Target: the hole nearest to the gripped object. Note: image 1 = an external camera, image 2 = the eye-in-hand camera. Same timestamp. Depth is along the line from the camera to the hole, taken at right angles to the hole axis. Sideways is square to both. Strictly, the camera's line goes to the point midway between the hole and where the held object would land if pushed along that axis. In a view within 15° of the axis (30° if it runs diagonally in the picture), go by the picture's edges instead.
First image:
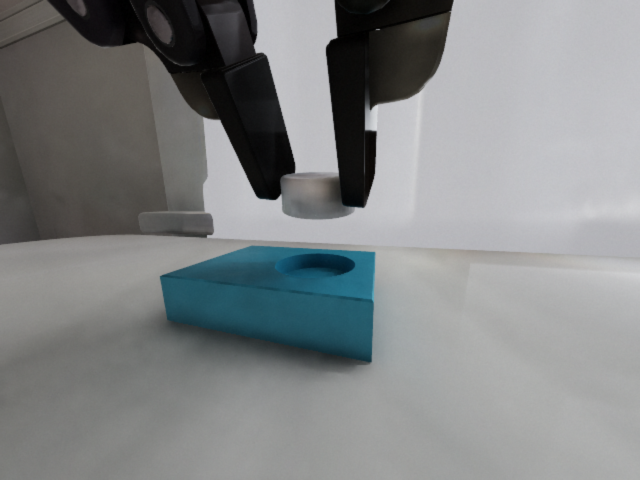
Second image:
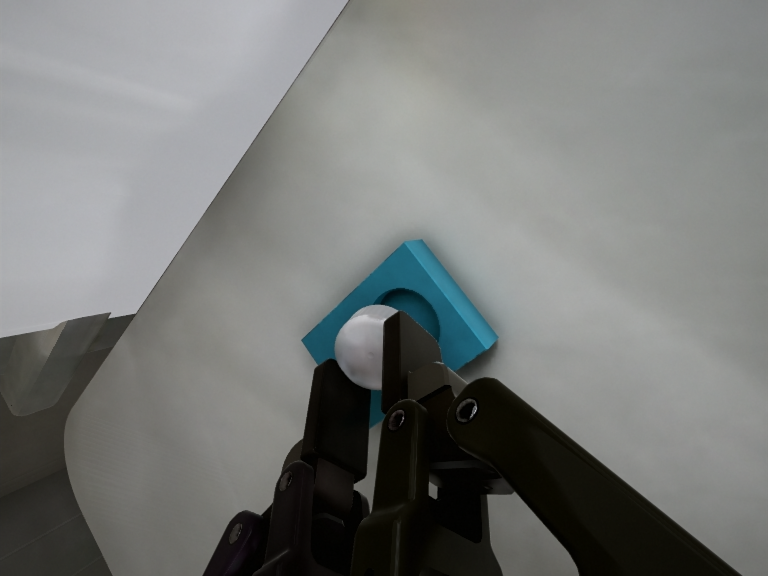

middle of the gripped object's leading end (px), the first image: (318, 208)
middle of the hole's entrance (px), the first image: (315, 263)
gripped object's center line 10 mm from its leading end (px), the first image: (318, 181)
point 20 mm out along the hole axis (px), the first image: (314, 215)
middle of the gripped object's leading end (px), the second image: (381, 340)
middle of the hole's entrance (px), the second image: (402, 327)
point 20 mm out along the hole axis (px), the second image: (379, 339)
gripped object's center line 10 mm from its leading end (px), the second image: (372, 352)
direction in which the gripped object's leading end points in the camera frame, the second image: [0.28, -0.28, 0.92]
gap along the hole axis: 23 mm
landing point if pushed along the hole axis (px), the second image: (407, 326)
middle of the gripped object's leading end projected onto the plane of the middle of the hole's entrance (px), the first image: (319, 264)
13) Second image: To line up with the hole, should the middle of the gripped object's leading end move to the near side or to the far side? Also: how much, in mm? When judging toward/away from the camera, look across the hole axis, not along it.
2 mm to the far side
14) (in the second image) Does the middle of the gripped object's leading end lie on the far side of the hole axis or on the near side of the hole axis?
near side
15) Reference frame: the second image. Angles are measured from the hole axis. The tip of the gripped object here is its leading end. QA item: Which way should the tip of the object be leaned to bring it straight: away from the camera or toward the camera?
The tip should be leaned 6° toward the camera.
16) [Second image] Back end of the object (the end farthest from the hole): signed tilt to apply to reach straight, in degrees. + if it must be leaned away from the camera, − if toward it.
6°
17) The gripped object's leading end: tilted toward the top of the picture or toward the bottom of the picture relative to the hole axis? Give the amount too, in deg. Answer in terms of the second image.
12 deg up
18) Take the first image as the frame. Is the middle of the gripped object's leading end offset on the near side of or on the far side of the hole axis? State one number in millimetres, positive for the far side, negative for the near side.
-2
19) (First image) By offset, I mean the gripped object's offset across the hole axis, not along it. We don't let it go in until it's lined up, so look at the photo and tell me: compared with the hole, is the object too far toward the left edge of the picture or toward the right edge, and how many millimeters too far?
Toward the right edge, 2 mm
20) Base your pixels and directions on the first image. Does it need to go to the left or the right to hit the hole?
left
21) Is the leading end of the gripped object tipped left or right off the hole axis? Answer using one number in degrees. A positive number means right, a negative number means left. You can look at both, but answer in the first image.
0
